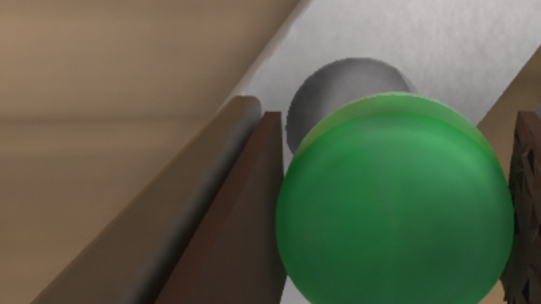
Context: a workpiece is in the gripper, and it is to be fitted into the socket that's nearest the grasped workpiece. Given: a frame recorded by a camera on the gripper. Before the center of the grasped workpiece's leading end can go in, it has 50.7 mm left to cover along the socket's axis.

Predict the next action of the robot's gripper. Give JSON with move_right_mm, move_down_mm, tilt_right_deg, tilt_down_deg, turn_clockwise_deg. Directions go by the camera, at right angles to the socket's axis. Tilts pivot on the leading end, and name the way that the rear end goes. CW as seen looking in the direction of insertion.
{"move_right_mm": 3.9, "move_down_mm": 2.6, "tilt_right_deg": 14, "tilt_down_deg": 0, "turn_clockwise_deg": 0}
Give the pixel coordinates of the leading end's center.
(395, 192)
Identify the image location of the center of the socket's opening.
(357, 128)
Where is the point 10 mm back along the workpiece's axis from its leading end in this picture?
(395, 218)
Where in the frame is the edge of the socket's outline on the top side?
(356, 57)
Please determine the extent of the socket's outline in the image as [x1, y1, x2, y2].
[286, 57, 426, 195]
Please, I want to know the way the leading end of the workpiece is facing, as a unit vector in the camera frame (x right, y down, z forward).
[-0.01, -0.28, 0.96]
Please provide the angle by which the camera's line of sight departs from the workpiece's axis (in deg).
19.3
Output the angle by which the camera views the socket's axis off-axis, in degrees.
16.7
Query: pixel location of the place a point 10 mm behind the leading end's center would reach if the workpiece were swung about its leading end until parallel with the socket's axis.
(413, 217)
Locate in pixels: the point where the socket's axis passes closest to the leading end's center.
(421, 207)
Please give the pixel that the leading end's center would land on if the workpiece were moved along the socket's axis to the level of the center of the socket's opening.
(339, 117)
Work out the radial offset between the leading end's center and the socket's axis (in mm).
4.7
